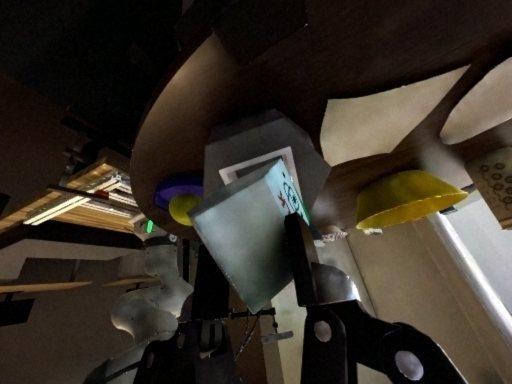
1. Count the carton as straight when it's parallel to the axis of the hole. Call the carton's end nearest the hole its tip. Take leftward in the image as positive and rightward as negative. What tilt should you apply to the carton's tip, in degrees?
17°
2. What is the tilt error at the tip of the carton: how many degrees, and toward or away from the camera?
17° away from the camera
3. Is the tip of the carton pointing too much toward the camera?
No
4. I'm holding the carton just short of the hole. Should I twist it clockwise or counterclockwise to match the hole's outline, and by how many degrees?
Clockwise, 12 degrees.
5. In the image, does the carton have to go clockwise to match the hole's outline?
Yes.
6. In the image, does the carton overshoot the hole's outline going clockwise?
No.
